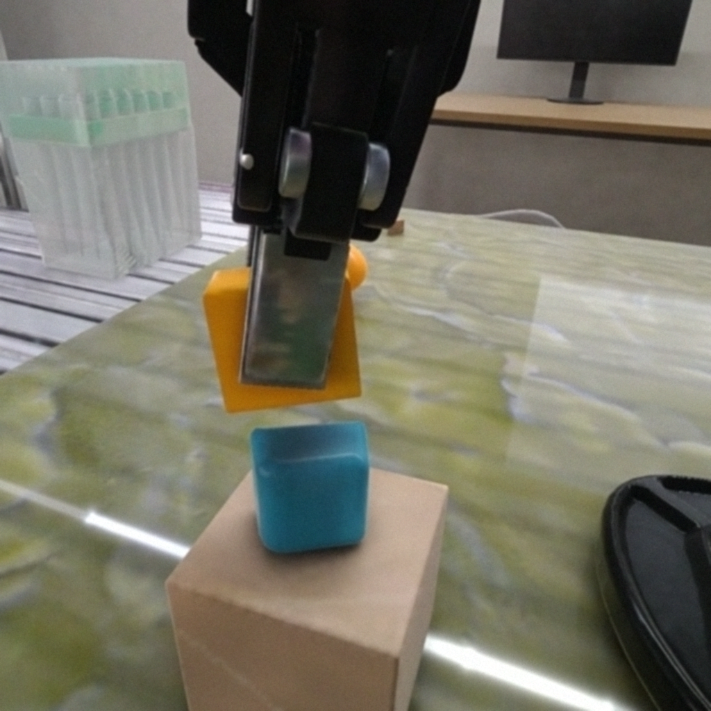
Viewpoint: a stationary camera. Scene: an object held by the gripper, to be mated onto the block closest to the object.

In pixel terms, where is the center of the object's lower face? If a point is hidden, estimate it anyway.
(295, 390)

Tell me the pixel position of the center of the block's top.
(311, 442)

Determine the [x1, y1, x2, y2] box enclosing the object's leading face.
[226, 367, 362, 417]

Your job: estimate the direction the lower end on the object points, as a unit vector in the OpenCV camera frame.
[0.10, 0.91, 0.40]

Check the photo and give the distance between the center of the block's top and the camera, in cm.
15.2 cm

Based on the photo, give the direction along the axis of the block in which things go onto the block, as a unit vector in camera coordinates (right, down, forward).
[-0.03, 0.88, 0.48]

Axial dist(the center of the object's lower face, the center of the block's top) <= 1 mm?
No

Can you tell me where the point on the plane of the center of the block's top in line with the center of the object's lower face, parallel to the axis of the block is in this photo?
(296, 425)

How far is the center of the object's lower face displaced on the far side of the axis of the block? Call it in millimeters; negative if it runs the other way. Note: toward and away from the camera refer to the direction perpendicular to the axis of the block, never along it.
+7.6

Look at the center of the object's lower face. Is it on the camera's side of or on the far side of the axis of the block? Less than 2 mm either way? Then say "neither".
Far side

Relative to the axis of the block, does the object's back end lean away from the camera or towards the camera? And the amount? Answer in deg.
Away, 6°

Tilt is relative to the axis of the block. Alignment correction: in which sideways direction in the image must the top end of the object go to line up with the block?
Right

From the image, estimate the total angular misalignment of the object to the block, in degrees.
9°
